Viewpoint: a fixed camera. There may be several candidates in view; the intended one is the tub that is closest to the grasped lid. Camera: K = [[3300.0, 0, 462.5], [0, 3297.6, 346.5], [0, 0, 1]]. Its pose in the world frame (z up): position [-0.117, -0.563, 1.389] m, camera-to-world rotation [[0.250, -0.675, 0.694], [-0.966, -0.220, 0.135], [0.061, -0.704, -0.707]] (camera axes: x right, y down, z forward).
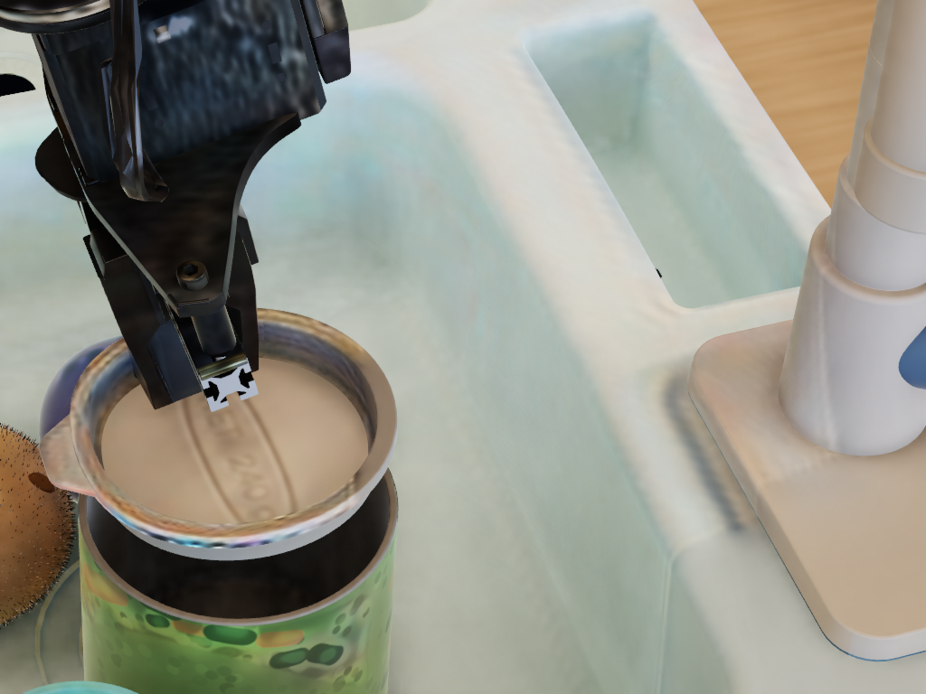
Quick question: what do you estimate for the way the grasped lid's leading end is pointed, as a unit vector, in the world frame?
[-0.03, -0.08, -1.00]

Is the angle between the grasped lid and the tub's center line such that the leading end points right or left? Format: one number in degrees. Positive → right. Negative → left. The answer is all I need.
+4
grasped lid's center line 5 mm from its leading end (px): (231, 436)

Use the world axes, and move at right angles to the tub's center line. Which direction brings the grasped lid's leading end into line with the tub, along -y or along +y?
-y
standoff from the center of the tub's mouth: 1.36 cm

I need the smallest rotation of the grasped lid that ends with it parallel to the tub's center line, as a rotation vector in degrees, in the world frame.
[5, -2, 0]
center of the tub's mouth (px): (238, 503)
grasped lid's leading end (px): (232, 455)

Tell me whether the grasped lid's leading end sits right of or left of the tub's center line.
left

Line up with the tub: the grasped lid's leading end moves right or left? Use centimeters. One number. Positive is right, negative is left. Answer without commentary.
+0.13

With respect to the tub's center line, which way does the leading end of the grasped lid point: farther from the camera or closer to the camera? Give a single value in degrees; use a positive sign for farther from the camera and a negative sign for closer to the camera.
-3

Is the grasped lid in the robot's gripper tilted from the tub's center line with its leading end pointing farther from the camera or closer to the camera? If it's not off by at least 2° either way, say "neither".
closer
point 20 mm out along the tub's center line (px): (240, 433)

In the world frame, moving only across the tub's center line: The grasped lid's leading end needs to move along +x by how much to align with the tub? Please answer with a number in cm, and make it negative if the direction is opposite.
+0.02
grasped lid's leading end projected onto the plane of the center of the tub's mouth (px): (232, 503)

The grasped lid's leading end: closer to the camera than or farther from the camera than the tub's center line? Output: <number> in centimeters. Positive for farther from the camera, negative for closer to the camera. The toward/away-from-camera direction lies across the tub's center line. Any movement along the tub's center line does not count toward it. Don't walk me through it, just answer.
+0.02

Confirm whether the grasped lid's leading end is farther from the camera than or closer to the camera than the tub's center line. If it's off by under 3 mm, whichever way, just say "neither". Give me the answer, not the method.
neither
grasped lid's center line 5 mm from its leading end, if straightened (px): (233, 437)
